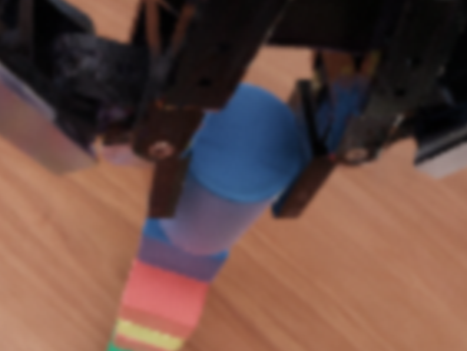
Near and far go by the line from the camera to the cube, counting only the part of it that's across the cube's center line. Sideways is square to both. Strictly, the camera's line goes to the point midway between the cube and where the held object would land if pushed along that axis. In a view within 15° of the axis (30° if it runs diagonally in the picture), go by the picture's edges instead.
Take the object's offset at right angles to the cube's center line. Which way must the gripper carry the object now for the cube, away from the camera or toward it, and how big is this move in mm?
Away from the camera, 3.2 mm.
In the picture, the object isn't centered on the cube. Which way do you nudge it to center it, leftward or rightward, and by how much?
Leftward, 2.3 mm
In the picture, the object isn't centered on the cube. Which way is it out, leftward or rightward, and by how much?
Rightward, 2.3 mm
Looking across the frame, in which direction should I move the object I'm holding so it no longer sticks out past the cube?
To the left.
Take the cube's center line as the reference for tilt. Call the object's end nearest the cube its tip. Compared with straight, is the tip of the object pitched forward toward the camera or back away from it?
The tip is pitched back away from the camera.
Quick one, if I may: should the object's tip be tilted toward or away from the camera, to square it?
Toward
